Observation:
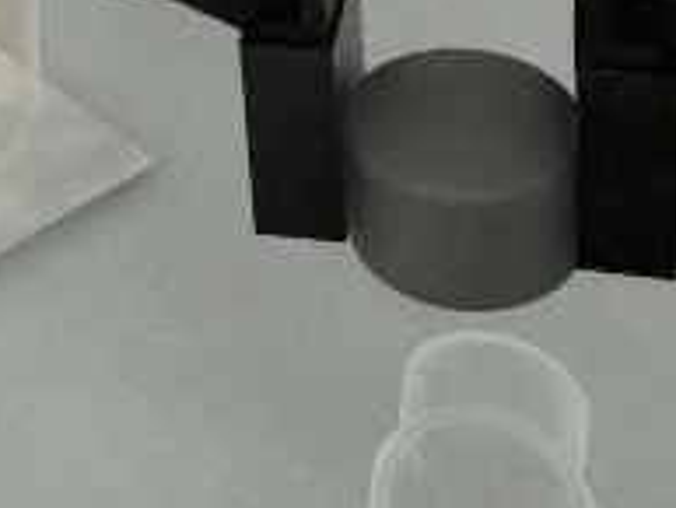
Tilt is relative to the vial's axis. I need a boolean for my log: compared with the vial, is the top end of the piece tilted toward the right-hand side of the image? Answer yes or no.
no
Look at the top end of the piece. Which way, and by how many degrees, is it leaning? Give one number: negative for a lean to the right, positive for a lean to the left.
+5°
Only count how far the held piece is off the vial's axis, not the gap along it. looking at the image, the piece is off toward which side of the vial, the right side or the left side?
the left side
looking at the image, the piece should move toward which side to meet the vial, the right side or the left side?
the right side
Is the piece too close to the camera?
No.
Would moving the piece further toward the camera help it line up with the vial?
Yes
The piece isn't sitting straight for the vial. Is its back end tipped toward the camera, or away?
Toward
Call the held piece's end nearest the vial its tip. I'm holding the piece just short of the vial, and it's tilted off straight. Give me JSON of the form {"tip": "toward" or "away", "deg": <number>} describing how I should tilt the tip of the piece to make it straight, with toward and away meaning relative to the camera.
{"tip": "toward", "deg": 3}
